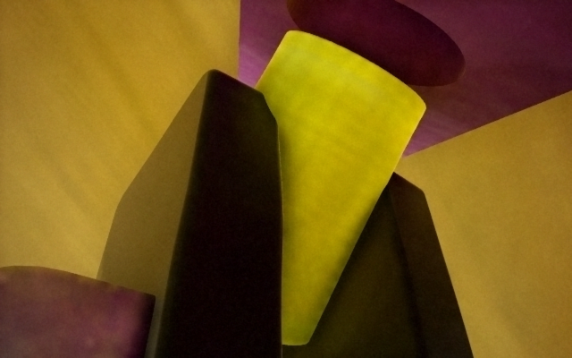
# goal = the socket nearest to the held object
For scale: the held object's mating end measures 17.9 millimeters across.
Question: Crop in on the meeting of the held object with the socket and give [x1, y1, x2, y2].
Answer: [210, 0, 510, 300]
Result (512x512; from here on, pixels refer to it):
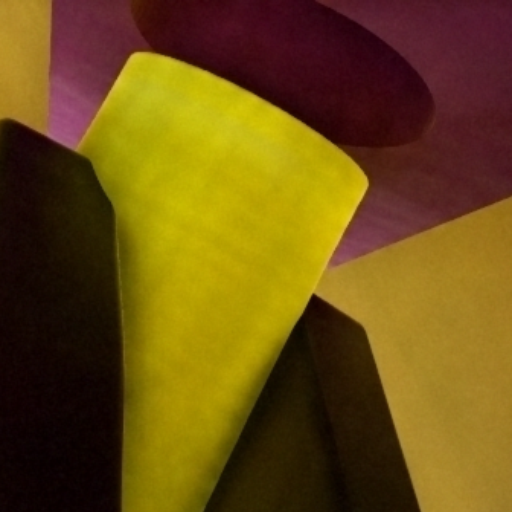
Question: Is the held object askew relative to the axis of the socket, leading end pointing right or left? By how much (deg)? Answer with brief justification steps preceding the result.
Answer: Leading end at x=248, y=121
10 mm back along its center line: x=166, y=270
If it were straight, that would be at x=179, y=274
The difference has a component of 13.9 px left
At about 17.01 px/mm, that's 13.9 / 17.01 = 0.8 mm
Its rear end leans asin(0.8 / 10) = 5° that way, so its leading end points right
=> 5° right
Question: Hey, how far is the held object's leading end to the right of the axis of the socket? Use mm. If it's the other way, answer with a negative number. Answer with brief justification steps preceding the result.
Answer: Leading end at x=248, y=121, socket at x=277, y=67
Gap along the axis ≈ 3.7 mm
Pushed straight in, it lands at x=273, y=67
Its miss has a component of 4.5 px left
Scale that way ≈ 16.83 px/mm
Offset = 4.5 / 16.83 = 0.3 mm
=> -0.3
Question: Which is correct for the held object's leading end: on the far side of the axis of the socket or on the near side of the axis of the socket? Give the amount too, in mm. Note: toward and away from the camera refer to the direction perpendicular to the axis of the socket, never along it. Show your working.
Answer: Leading end at x=248, y=121, socket at x=277, y=67
Gap along the axis ≈ 3.7 mm
Pushed straight in, it lands at x=273, y=67
Its miss has a component of 1.3 px to the far side
Scale that way ≈ 6.64 px/mm
Offset = 1.3 / 6.64 = 0.2 mm
=> 0.2 mm to the far side
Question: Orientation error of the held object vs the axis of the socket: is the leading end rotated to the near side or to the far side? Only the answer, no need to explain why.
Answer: Near side
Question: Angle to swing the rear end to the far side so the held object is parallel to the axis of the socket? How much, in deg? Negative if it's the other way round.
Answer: -9
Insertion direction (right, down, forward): [0.41, -0.90, 0.11]
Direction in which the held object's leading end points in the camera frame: [0.48, -0.87, -0.05]
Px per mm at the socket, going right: 16.9
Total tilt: 10°
